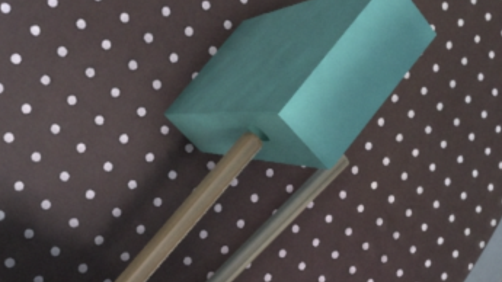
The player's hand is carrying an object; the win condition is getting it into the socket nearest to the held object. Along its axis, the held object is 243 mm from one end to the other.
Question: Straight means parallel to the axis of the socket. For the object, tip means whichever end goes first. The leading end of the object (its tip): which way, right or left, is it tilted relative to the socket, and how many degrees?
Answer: Right, 2°
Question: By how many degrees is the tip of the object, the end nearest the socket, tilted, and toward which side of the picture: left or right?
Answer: 2° to the right
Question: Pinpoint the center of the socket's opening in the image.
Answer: (258, 133)
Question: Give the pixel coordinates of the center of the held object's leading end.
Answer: (255, 136)
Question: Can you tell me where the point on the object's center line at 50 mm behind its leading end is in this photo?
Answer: (141, 268)
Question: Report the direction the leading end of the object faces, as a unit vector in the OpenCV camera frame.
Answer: [0.66, -0.75, 0.07]
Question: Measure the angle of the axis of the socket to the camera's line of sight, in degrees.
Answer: 71°
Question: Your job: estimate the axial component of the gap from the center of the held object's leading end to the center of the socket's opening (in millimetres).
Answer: 1.9 mm
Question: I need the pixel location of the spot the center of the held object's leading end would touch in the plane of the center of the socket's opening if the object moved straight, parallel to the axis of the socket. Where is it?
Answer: (259, 131)
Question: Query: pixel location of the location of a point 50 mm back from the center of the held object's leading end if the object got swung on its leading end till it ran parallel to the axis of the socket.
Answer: (145, 271)
